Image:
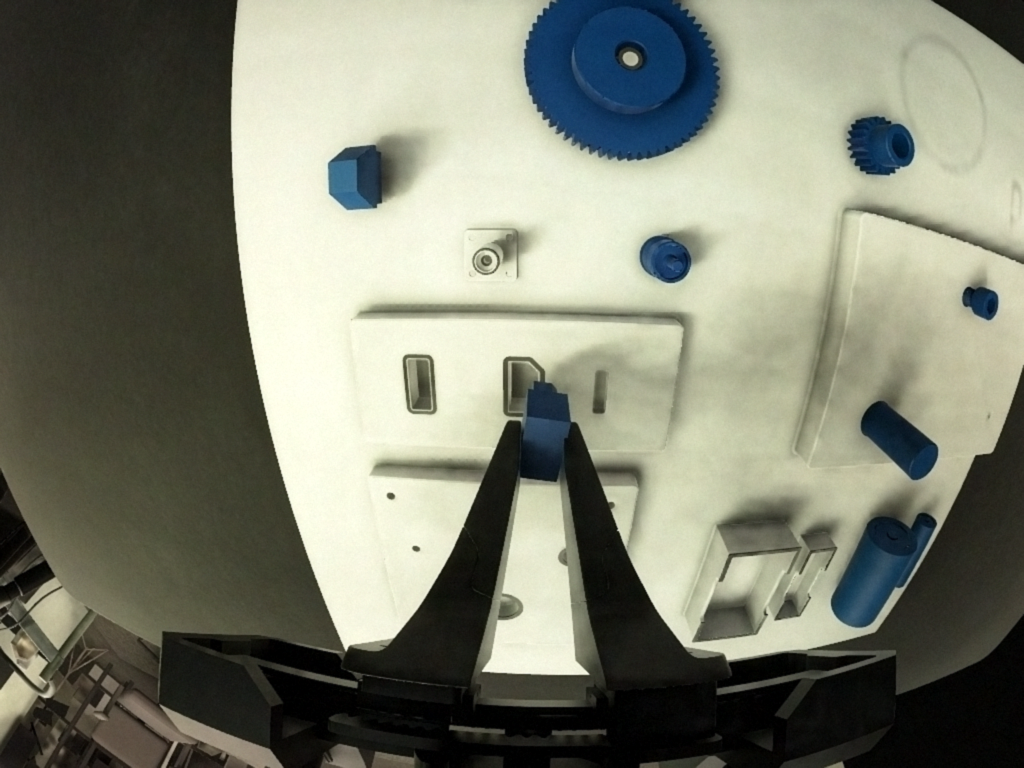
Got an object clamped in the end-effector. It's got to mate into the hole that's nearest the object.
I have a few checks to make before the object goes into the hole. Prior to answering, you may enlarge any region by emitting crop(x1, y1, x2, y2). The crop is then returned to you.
crop(460, 320, 620, 480)
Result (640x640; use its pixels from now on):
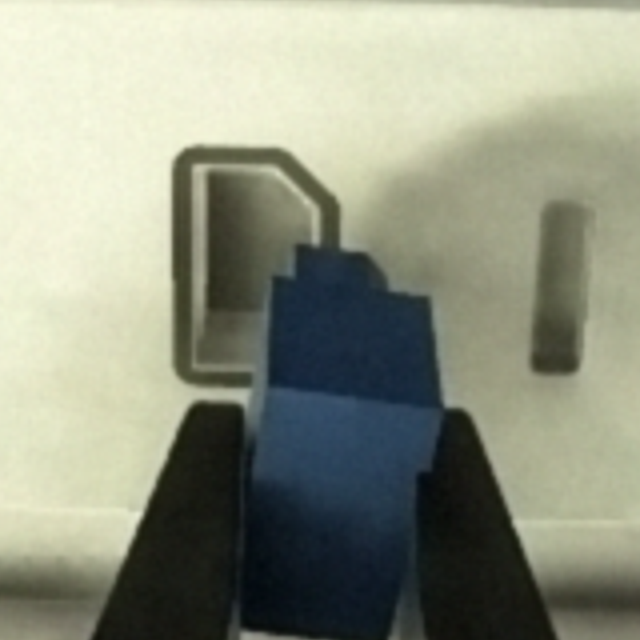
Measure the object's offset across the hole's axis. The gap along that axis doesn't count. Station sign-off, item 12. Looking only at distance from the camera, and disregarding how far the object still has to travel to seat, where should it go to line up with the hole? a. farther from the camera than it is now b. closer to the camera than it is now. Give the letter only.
b
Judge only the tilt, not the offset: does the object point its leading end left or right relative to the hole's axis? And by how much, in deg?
Left, 1°
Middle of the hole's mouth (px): x=255, y=271
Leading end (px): x=326, y=338
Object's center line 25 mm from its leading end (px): x=329, y=515
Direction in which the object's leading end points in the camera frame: [0.05, -0.46, 0.89]
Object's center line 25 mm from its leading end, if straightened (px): x=327, y=494
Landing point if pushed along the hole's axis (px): x=326, y=287
